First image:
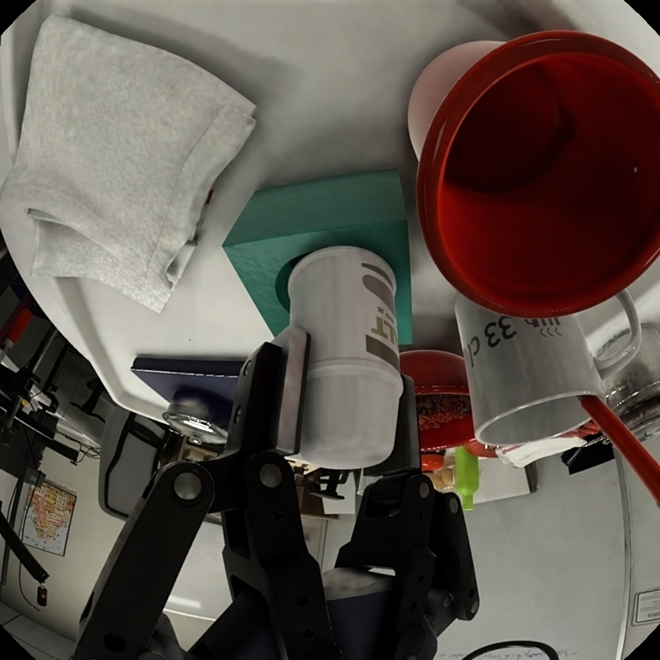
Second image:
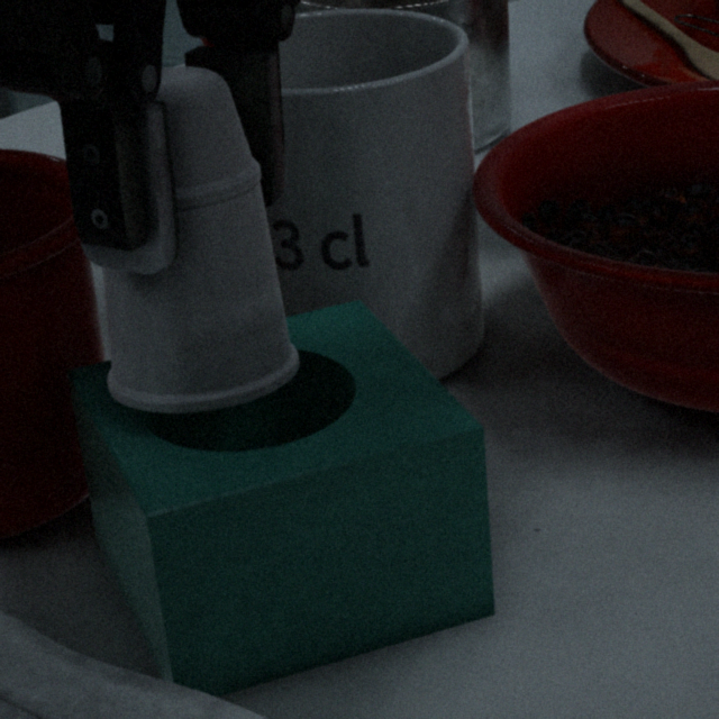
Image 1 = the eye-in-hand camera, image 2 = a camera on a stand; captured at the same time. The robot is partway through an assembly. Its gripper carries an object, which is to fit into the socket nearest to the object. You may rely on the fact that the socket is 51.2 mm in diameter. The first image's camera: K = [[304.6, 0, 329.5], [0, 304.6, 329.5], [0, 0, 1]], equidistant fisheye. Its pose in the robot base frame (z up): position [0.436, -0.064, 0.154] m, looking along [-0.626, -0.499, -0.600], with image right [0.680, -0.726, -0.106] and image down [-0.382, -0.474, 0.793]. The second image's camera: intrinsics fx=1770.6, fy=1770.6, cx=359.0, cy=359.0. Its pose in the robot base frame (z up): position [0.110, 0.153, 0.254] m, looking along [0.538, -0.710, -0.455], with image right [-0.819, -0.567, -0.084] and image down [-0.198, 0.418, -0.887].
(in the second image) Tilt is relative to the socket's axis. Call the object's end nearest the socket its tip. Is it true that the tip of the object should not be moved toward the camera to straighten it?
Yes

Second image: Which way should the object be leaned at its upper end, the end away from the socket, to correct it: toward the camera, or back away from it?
Toward the camera

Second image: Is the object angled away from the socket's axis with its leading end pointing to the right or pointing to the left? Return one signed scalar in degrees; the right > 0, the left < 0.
0

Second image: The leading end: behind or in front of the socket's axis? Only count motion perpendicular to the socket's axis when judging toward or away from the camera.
behind
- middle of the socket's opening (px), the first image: (329, 295)
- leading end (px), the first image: (342, 288)
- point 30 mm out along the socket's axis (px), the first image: (321, 349)
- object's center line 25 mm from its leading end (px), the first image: (343, 335)
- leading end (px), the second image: (204, 375)
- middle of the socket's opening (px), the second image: (248, 396)
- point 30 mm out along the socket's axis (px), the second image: (233, 281)
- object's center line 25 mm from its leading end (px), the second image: (190, 276)
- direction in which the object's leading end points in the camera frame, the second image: [0.10, 0.93, 0.36]
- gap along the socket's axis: 4.3 mm
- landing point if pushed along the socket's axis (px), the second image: (206, 391)
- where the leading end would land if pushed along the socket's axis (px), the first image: (342, 281)
